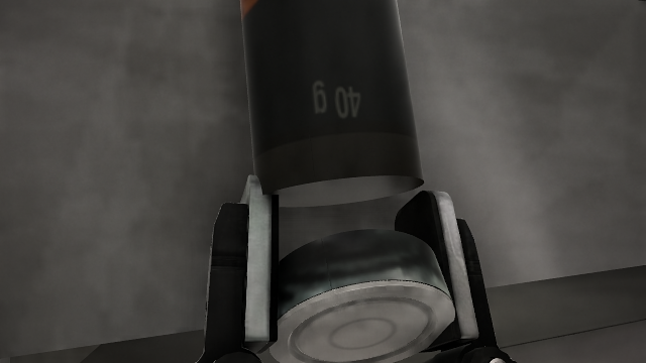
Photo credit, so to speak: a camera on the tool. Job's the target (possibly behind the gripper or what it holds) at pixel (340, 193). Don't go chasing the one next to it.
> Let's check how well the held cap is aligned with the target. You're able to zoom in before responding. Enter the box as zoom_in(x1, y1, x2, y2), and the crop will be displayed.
zoom_in(210, 3, 570, 363)
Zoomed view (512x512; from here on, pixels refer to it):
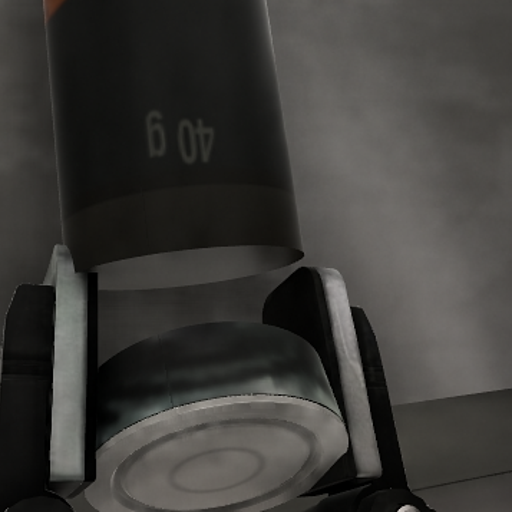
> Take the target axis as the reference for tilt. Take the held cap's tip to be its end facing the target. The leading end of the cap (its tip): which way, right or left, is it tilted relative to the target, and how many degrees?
Left, 5°
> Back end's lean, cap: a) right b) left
a
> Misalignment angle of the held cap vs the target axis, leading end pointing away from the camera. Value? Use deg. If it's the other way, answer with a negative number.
33
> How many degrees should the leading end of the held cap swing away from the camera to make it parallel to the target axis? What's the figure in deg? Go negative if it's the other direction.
-33
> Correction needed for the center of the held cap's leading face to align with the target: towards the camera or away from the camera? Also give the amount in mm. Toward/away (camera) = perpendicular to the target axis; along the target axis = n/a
0 mm
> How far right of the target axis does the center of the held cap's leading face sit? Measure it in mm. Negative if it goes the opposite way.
0
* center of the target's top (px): (185, 271)
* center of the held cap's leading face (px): (201, 397)
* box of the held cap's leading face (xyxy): [77, 321, 322, 456]
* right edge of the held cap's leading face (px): (321, 375)
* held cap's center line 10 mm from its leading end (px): (213, 454)
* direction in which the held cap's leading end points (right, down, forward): [-0.14, -0.72, 0.68]
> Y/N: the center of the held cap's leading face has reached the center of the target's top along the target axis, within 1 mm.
no
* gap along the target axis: 21 mm
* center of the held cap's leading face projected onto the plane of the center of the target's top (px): (186, 271)
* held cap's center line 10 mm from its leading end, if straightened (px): (208, 460)
